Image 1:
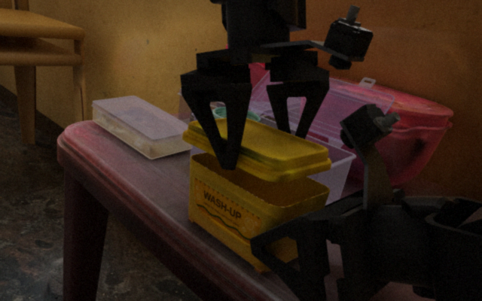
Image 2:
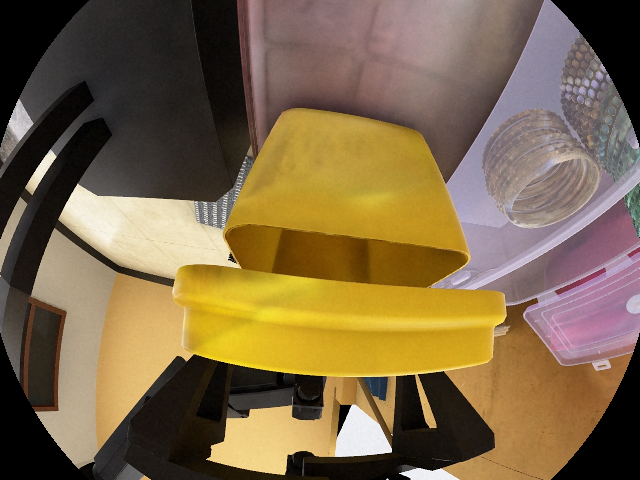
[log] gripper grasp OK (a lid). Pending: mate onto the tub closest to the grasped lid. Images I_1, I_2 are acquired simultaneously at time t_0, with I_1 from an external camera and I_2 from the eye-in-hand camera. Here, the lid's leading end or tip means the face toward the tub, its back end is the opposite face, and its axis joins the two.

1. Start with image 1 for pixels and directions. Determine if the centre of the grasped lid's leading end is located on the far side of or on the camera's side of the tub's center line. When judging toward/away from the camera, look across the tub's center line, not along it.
far side
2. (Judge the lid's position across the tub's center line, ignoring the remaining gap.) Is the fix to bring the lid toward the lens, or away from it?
Toward the lens, 3.5 mm.
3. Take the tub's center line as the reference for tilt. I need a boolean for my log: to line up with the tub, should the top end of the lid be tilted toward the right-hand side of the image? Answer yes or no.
yes
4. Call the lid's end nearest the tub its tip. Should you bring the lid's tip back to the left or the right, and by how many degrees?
The left, 2°
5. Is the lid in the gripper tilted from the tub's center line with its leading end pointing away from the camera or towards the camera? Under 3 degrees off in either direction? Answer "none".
none
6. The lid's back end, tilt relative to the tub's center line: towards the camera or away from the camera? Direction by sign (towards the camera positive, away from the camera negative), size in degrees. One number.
-1
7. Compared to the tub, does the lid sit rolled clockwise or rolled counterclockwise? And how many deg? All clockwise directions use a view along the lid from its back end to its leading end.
clockwise, 1 degree
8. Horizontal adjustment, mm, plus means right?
7.6 mm
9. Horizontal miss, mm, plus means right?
-7.6 mm
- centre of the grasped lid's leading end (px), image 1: [253, 152]
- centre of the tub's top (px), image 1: [257, 172]
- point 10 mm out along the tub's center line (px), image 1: [259, 163]
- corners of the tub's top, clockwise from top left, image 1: [184, 155], [242, 145], [336, 190], [279, 210]
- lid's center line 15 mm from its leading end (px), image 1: [255, 137]
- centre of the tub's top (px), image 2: [330, 294]
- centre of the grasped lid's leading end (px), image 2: [325, 328]
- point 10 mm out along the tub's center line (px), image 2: [329, 313]
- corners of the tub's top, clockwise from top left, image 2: [209, 215], [486, 251], [369, 317], [263, 306]
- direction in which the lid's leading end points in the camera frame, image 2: [0.08, -0.86, 0.50]
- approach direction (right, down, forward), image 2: [0.08, -0.88, 0.46]
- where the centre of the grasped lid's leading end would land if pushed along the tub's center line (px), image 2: [328, 289]
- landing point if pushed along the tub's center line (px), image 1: [250, 169]
